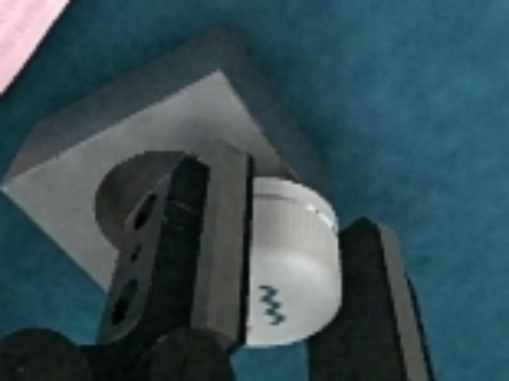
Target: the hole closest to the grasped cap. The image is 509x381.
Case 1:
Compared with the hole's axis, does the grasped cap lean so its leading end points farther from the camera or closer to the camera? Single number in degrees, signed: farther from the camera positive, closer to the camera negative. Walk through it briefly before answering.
If it were straight, the grasped cap would be seen about 44° from end-on
It's seen about 53° from end-on
Its tail end leans 53 - 44 = 9° farther from the camera, so its leading end points closer to the camera
=> -9
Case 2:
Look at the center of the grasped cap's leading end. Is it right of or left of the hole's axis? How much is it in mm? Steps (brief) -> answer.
Leading end at (261, 228), hole at (172, 212)
Gap along the axis ≈ 5.6 mm
Pushed straight in, it lands at (261, 209)
Its miss has a component of 88.5 px right
Scale that way ≈ 4.78 px/mm
Offset = 88.5 / 4.78 = 18.5 mm
=> Right, 18.5 mm
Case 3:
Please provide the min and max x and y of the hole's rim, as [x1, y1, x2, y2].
[94, 149, 249, 268]
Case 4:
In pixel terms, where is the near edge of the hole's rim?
(176, 149)
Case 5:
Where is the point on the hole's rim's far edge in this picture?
(169, 268)
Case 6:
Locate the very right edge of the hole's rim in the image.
(249, 217)
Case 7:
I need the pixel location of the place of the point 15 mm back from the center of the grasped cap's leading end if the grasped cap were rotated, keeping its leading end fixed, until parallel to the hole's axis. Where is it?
(261, 290)
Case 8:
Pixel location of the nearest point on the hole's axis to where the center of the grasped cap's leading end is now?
(168, 231)
